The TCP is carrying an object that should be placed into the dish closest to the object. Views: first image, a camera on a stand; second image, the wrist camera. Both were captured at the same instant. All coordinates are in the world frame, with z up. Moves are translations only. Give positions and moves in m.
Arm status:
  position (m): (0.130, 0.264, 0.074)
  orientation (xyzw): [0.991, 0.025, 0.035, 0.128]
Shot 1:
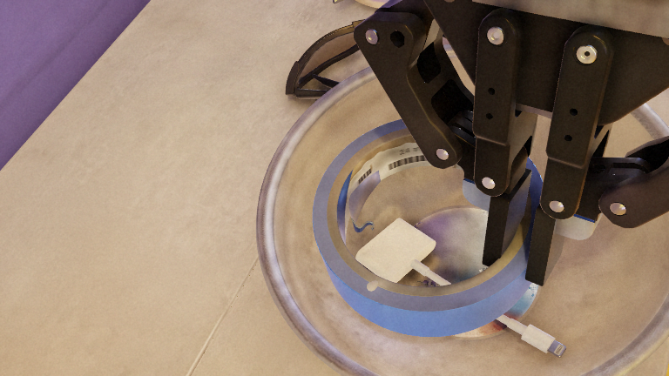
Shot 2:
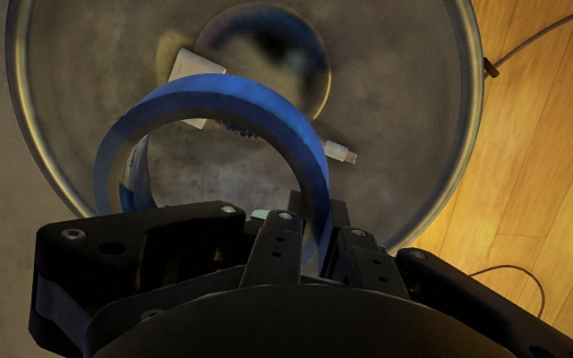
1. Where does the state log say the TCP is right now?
(0.130, 0.264, 0.074)
